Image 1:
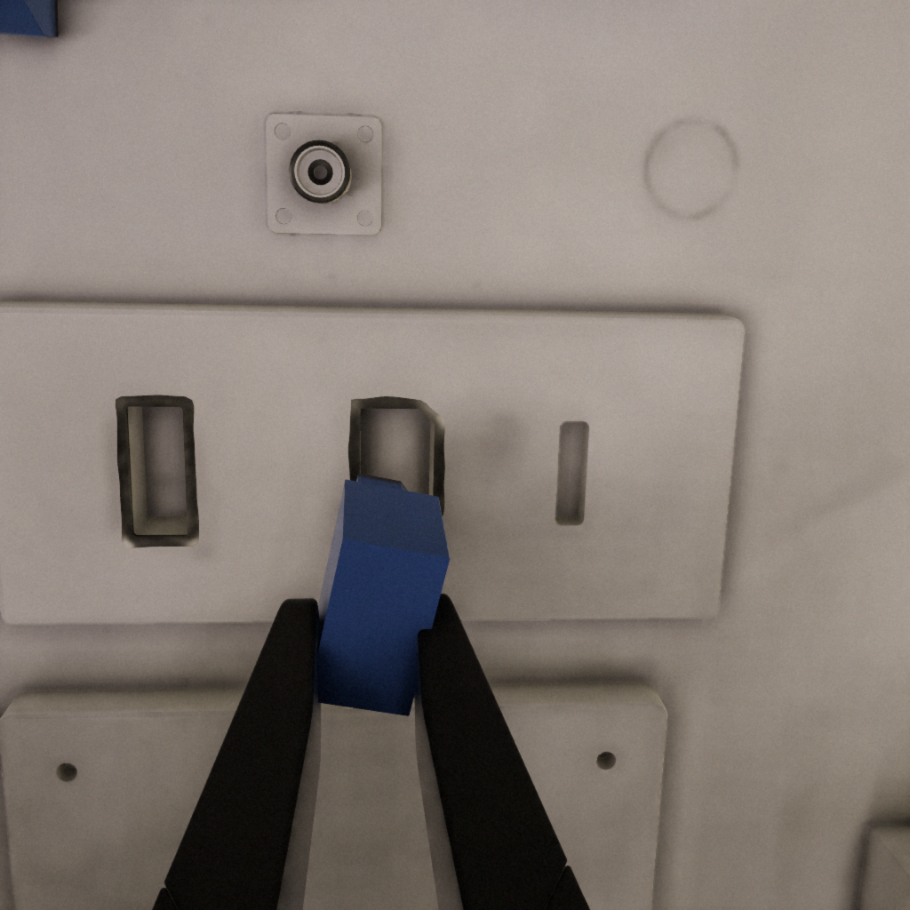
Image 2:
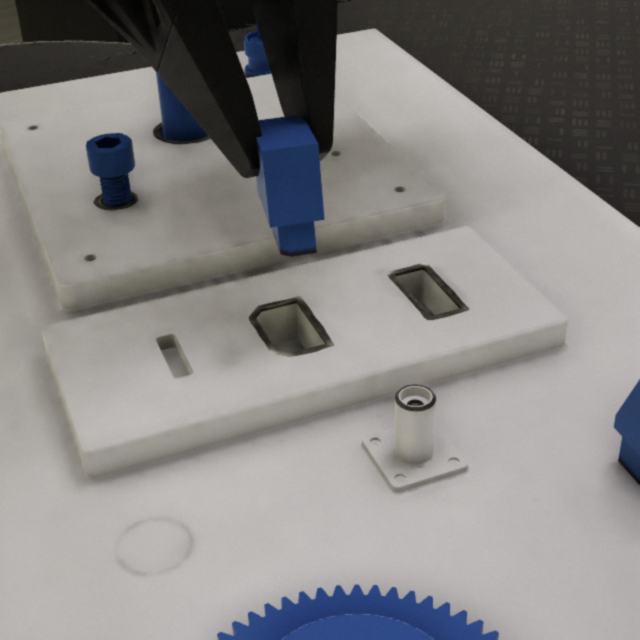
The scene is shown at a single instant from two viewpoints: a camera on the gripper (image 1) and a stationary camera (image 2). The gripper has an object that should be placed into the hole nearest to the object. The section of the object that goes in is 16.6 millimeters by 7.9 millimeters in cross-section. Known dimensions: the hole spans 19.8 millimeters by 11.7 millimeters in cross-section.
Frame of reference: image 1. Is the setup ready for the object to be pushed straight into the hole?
Not yet. Swing the object's back end 7 degrees closer to the camera, pivoting on its leading end. Turn it 11 degrees counterclockwise, as seen from its back end. Move the object 4 mm right and 3 mm closer to the camera. Then push it straight in.
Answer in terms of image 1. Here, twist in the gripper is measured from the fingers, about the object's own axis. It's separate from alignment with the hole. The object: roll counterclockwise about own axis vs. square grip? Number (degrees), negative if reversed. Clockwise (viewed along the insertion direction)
-12
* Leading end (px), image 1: (374, 533)
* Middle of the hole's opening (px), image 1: (397, 470)
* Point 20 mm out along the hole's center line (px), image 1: (401, 507)
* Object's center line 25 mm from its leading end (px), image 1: (377, 626)
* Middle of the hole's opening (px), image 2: (288, 327)
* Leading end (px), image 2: (293, 240)
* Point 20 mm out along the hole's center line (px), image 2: (284, 254)
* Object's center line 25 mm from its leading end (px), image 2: (283, 136)
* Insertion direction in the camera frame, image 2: [0.03, 0.82, 0.57]
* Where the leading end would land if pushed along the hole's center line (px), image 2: (297, 315)
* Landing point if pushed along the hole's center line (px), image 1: (373, 491)
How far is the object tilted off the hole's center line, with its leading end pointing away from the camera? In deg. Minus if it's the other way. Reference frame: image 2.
-6
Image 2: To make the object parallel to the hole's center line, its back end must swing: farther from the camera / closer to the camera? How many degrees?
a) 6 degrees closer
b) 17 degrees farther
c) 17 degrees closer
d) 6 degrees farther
a
